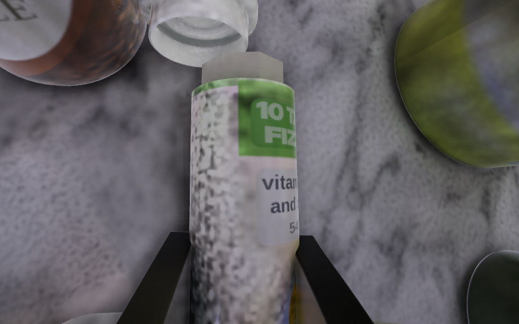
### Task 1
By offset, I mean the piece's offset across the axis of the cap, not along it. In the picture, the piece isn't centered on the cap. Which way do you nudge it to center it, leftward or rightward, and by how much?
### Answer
Leftward, 13 mm
